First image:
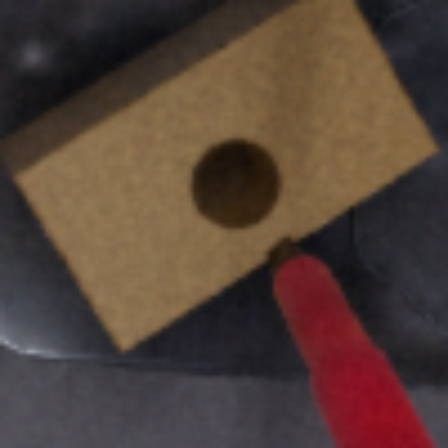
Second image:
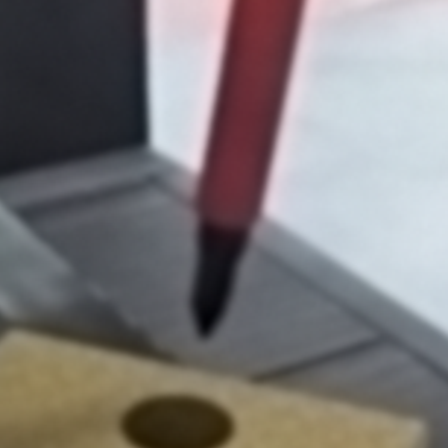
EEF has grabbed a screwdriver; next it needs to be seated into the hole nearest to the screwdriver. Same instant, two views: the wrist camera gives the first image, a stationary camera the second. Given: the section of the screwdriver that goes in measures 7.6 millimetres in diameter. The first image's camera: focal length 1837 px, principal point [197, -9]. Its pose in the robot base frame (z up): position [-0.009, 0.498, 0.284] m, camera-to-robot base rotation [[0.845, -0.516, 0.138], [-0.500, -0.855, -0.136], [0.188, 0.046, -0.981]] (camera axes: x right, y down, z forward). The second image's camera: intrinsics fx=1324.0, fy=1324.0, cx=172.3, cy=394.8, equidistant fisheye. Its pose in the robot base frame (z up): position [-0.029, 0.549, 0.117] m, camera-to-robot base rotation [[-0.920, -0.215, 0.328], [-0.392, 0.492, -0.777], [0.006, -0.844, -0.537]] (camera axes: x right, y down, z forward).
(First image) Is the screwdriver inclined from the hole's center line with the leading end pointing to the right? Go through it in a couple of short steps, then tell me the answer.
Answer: Leading end at [281, 244]
50 mm back along its center line: [354, 392]
If it were straight, that would be at [388, 327]
The difference has a component of 31.7 px to the left
At about 8.87 px/mm, that's 31.7 / 8.87 = 3.6 mm
Its tail end leans asin(3.6 / 50) = 4° that way, so its leading end points to the right
Answer: Yes
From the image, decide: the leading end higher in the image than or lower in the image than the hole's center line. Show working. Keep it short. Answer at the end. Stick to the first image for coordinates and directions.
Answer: Leading end at [281, 244], hole at [235, 184]
Gap along the axis ≈ 6.3 mm
Pushed straight in, it lands at [270, 235]
Its miss has a component of 52.4 px toward the bottom of the picture
Scale that way ≈ 7.17 px/mm
Offset = 52.4 / 7.17 = 7.3 mm
Answer: Lower
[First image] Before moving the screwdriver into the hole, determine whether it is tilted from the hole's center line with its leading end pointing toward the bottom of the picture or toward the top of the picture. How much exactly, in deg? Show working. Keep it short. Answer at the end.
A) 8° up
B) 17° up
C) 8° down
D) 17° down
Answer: Leading end at [281, 244]
50 mm back along its center line: [354, 392]
If it were straight, that would be at [388, 327]
The difference has a component of 65.5 px toward the bottom of the picture
At about 9.09 px/mm, that's 65.5 / 9.09 = 7.2 mm
Its tail end leans asin(7.2 / 50) = 8° that way, so its leading end points toward the top of the picture
Answer: A
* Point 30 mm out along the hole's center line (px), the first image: [287, 221]
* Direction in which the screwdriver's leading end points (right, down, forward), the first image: [-0.12, -0.19, 0.97]
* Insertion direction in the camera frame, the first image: [-0.19, -0.05, 0.98]
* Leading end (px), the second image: [204, 337]
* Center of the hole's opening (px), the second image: [177, 425]
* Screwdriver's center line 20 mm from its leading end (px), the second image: [237, 172]
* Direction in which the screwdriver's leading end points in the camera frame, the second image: [-0.16, 0.85, 0.51]
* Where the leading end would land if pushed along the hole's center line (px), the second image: [203, 385]
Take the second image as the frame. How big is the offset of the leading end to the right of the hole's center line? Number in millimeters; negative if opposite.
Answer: 2.8
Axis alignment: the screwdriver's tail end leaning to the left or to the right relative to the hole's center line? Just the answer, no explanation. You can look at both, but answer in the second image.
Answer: Right
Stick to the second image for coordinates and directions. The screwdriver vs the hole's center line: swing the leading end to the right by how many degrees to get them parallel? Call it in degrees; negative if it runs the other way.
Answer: 9
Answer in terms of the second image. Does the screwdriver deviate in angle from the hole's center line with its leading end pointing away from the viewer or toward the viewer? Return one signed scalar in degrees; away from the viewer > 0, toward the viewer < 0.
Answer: -2
